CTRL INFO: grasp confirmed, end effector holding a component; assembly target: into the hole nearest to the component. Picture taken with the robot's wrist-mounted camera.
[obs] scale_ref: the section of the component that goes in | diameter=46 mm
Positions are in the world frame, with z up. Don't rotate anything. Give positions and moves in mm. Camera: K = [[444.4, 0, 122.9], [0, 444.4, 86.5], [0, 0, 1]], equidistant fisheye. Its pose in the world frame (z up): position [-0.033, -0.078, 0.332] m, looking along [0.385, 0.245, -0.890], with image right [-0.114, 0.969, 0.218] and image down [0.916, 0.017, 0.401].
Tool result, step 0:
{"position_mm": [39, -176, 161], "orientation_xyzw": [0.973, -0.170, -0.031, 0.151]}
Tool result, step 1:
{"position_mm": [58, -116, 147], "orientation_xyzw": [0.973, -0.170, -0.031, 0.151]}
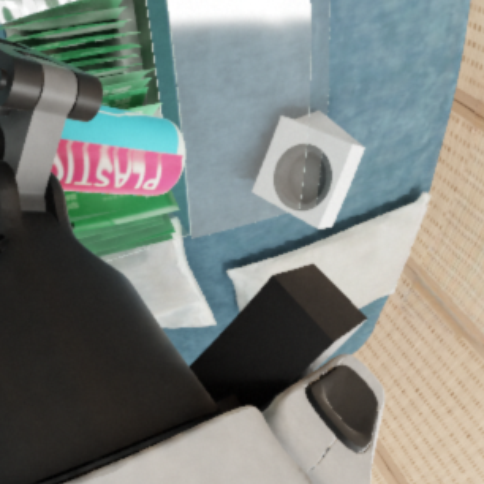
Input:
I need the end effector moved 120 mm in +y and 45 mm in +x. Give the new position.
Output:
[103, 4, 147]
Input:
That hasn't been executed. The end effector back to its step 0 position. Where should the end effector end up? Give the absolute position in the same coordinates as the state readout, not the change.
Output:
[39, -176, 161]
